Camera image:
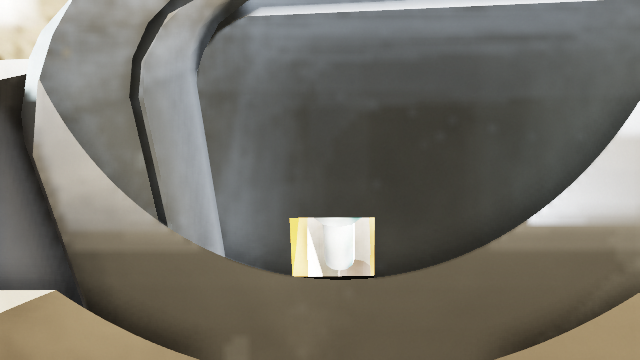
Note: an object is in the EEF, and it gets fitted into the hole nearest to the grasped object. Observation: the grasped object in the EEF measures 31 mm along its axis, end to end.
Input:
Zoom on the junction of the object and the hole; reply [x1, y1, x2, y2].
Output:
[300, 190, 410, 300]
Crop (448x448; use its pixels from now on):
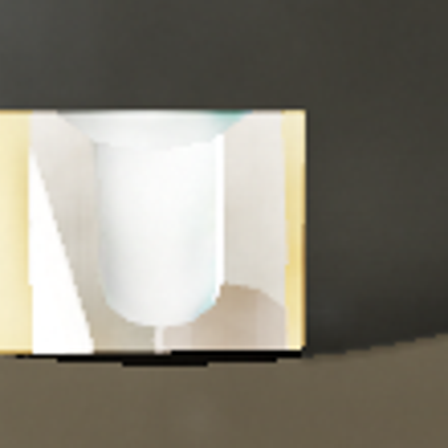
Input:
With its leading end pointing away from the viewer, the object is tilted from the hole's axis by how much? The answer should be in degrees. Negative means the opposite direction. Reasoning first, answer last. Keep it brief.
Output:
If it were straight, the object would be seen about 41° from end-on
It's seen about 43° from end-on
Its tail end leans 43 - 41 = 2° away from the viewer, so its leading end points toward the viewer
Final answer: -2
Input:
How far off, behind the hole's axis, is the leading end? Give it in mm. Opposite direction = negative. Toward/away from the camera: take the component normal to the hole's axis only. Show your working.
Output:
Leading end at (160, 280), hole at (225, 338)
Gap along the axis ≈ 2.1 mm
Pushed straight in, it lands at (161, 295)
Its miss has a component of 44.3 px away from the viewer
Scale that way ≈ 8.87 px/mm
Offset = 44.3 / 8.87 = 5.0 mm
Final answer: +5.0
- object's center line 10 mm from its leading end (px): (158, 200)
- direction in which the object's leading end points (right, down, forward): [0.05, 0.81, 0.59]
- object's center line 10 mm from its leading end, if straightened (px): (156, 203)
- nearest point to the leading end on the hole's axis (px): (225, 322)
